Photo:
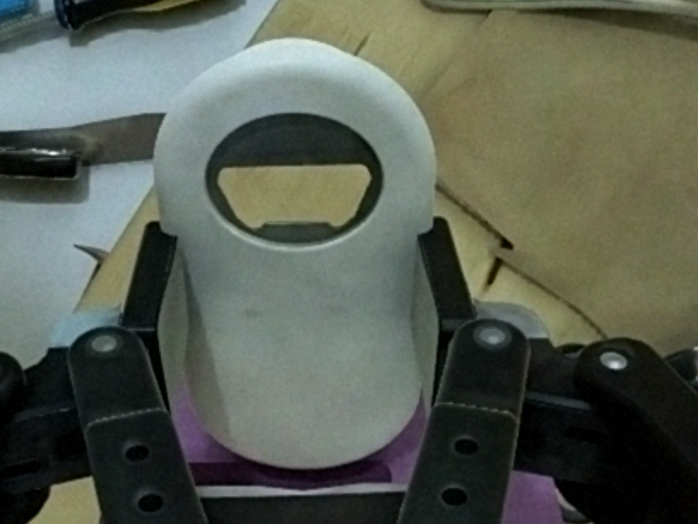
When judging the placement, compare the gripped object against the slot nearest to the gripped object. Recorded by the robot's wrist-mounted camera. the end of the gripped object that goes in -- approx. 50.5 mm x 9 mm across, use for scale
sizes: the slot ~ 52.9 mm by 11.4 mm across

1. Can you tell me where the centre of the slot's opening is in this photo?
(277, 479)
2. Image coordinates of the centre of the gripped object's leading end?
(307, 461)
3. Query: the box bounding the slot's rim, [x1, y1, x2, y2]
[163, 460, 392, 498]
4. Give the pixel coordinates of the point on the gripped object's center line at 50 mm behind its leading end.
(299, 300)
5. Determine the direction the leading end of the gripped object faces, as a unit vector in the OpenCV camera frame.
[0.02, 0.74, 0.67]
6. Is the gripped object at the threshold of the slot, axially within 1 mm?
yes
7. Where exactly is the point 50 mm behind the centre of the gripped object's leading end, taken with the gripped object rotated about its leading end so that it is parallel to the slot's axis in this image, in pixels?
(298, 290)
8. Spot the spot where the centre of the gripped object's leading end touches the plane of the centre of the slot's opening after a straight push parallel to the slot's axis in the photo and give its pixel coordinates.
(307, 462)
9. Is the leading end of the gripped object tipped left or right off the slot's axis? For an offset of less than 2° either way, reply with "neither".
neither
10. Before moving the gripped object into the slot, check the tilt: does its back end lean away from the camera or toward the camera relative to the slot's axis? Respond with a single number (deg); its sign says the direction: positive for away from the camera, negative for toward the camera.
-3
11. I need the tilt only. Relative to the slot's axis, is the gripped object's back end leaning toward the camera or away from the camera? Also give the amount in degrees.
toward, 3°
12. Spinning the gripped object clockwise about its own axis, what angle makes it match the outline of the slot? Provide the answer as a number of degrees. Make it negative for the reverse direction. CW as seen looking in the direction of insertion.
0
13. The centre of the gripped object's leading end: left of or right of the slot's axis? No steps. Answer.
right
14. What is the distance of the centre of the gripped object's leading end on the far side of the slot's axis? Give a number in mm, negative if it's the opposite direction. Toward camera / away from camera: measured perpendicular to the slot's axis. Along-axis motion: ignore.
4.8
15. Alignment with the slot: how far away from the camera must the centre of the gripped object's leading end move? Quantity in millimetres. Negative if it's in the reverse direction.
-4.8
